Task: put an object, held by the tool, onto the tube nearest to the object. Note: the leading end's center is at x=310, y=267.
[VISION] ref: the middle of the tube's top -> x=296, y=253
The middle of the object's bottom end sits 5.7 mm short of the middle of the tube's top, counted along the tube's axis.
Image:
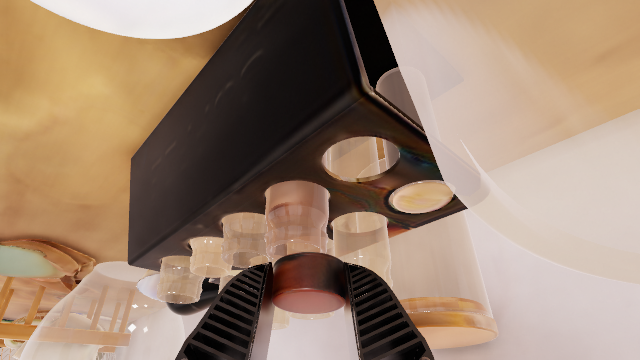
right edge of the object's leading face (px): x=346, y=268
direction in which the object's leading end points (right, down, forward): [0.01, -0.79, 0.61]
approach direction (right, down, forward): [-0.01, -0.84, 0.54]
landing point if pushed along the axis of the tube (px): x=310, y=255
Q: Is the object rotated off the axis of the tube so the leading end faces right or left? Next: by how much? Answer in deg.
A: right, 2°
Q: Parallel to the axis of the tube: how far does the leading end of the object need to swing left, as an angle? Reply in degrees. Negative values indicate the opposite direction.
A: 2
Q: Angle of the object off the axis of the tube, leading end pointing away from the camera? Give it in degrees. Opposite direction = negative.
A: 5
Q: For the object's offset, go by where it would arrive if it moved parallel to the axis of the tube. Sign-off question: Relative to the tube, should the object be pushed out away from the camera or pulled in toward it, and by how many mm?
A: In toward the camera, 1.8 mm
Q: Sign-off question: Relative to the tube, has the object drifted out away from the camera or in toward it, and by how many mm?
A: Out away from the camera, 1.8 mm
